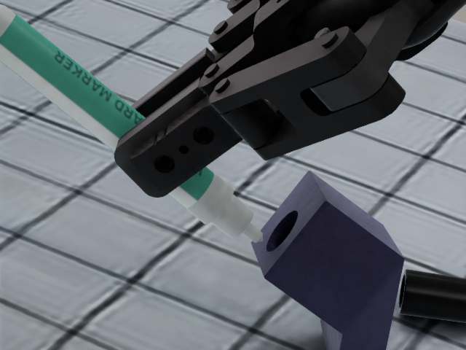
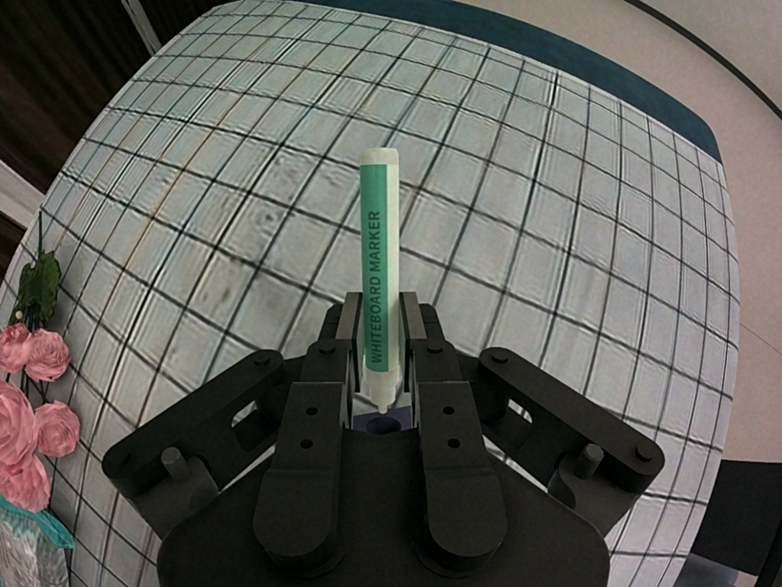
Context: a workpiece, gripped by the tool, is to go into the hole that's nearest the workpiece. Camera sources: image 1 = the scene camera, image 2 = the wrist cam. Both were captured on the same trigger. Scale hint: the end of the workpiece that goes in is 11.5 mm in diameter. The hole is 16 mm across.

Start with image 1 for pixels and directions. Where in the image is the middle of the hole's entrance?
(282,231)
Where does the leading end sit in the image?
(263,241)
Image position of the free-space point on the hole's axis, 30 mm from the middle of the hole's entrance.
(209,177)
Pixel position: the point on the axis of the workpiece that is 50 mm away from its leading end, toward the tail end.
(145,147)
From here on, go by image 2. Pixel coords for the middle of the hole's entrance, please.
(383,426)
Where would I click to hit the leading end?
(382,414)
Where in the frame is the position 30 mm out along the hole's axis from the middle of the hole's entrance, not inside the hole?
(382,368)
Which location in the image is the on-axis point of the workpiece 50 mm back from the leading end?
(381,314)
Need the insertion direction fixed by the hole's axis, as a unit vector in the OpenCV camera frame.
[0.00, 0.97, 0.26]
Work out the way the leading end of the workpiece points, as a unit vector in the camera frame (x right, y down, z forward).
[0.00, 0.95, 0.31]
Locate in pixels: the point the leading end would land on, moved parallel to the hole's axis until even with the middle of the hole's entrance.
(383,418)
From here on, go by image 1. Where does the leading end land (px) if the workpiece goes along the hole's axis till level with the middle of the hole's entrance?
(268,245)
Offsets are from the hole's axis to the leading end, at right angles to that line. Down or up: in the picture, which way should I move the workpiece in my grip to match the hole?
up
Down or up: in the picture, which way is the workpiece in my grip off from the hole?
down
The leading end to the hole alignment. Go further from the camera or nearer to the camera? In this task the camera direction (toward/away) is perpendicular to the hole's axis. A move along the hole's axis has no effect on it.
nearer
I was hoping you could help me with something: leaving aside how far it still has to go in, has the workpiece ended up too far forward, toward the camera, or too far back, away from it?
back
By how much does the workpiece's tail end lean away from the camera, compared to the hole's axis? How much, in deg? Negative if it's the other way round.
-1
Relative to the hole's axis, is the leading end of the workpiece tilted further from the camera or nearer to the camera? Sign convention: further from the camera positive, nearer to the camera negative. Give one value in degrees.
+1
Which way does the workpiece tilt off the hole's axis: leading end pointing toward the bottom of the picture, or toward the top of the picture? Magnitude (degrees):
down, 3 degrees
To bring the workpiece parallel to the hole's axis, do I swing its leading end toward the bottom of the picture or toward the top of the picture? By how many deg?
up, 3 degrees
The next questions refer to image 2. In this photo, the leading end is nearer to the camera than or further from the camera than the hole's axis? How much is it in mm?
further, 6.9 mm
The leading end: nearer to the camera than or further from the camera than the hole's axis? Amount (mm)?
further, 6.9 mm
